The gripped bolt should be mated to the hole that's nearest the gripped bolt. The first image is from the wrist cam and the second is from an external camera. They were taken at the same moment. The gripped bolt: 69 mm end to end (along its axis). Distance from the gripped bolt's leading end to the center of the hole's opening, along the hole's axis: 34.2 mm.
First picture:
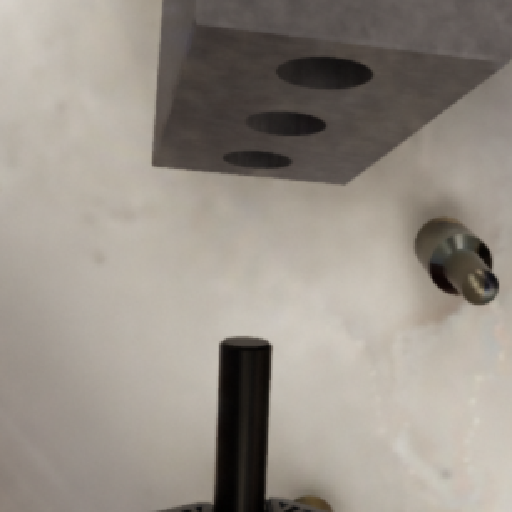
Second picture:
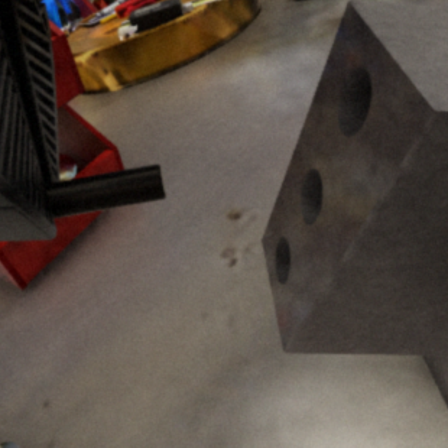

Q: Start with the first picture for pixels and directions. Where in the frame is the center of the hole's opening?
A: (285, 124)
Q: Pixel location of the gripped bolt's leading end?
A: (245, 341)
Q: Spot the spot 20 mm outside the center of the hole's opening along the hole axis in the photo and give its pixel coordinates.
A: (278, 251)
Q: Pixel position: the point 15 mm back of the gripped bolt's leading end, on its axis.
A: (242, 435)
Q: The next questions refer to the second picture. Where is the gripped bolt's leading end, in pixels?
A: (163, 181)
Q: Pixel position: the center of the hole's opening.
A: (311, 196)
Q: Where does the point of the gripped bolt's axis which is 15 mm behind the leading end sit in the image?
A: (101, 192)
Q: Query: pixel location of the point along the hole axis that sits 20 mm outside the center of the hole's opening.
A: (225, 193)
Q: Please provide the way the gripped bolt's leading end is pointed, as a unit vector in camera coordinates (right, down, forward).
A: [0.98, -0.17, -0.07]
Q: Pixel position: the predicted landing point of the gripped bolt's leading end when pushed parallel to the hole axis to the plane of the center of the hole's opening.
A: (305, 187)
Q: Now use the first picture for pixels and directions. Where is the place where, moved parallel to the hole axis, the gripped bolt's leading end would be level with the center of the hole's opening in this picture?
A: (258, 123)
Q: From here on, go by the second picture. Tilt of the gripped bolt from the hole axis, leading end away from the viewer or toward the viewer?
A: Toward
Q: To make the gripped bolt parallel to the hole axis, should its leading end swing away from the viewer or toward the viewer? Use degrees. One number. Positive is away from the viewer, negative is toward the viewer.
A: 7
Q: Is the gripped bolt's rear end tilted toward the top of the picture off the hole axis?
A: No
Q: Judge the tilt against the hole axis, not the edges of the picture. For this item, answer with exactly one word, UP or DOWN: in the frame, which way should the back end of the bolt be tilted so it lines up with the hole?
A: UP
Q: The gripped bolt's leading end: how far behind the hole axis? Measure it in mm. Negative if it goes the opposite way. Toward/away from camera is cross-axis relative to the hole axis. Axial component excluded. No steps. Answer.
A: 3.7
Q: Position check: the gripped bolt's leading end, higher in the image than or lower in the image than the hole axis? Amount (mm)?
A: 2.0 mm higher
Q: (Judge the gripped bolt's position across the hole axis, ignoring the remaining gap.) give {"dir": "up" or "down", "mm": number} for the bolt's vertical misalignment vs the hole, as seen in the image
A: {"dir": "up", "mm": 2.0}
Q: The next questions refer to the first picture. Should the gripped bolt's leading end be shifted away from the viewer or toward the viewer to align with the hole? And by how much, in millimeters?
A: 0.3 mm toward
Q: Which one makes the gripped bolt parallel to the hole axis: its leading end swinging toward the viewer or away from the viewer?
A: Away
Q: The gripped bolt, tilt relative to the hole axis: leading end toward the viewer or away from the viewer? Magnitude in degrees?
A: 15° toward
